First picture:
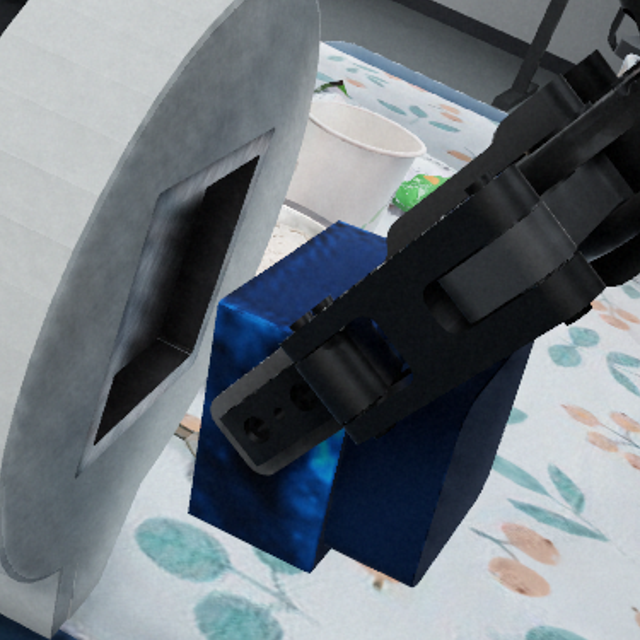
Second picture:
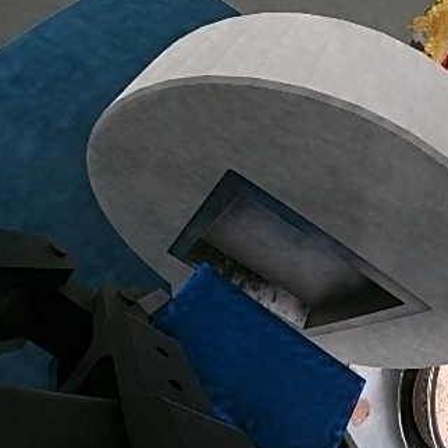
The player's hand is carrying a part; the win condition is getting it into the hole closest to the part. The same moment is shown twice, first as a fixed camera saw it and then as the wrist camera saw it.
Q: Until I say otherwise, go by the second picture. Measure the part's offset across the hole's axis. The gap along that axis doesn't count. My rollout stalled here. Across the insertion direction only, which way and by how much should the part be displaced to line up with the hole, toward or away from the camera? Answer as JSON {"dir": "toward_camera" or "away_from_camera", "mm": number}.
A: {"dir": "toward_camera", "mm": 10.0}
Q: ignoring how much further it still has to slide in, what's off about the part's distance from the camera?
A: it's too far
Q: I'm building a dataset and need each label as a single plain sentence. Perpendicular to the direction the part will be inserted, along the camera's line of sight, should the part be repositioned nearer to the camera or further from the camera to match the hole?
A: It should be repositioned nearer to the camera.
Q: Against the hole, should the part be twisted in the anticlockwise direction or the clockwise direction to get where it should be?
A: clockwise
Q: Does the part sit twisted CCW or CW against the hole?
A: It sits twisted 6.1° CCW.
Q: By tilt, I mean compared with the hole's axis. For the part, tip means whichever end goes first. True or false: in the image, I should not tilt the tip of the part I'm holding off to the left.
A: False
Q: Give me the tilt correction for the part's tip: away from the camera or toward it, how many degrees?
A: Toward the camera, 10.4°
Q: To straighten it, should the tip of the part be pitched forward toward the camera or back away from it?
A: The tip should be pitched forward toward the camera.
